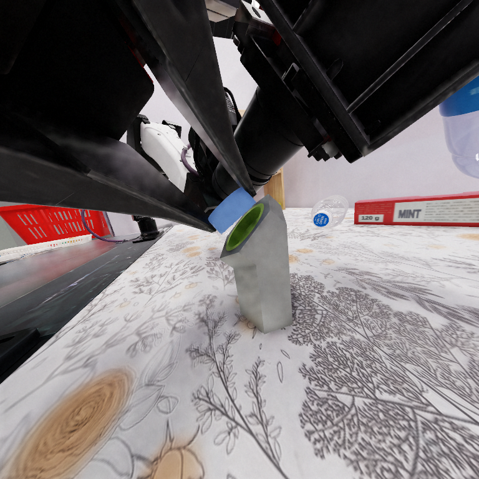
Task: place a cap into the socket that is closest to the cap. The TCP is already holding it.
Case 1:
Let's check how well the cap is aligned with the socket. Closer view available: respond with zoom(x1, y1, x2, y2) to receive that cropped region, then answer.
zoom(190, 180, 290, 280)
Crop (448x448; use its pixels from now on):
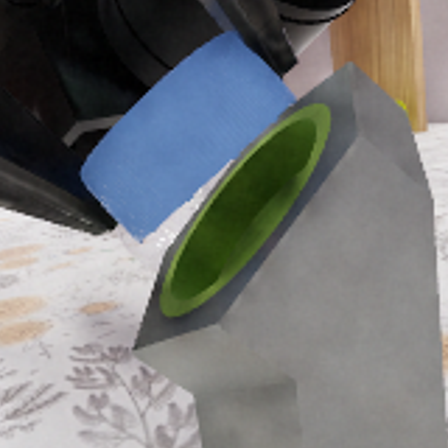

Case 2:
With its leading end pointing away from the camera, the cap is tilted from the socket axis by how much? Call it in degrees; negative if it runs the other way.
-11

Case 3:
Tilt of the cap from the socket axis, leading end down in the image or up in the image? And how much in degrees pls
down, 10°

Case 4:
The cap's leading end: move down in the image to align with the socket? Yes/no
yes

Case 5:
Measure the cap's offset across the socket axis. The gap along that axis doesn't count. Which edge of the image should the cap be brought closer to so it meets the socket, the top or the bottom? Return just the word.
bottom

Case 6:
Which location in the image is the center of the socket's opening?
(238, 207)

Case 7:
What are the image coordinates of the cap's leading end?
(217, 173)

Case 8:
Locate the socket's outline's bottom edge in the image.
(171, 294)

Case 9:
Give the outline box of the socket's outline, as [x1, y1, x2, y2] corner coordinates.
[170, 118, 316, 300]

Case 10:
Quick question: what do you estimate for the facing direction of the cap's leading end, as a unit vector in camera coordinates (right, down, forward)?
[0.67, 0.73, 0.12]

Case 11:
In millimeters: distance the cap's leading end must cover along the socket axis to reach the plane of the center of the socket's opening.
6.3 mm

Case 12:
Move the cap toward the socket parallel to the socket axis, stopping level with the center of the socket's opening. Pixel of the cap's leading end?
(248, 197)

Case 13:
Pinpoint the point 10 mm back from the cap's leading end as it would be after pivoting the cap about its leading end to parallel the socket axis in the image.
(165, 132)
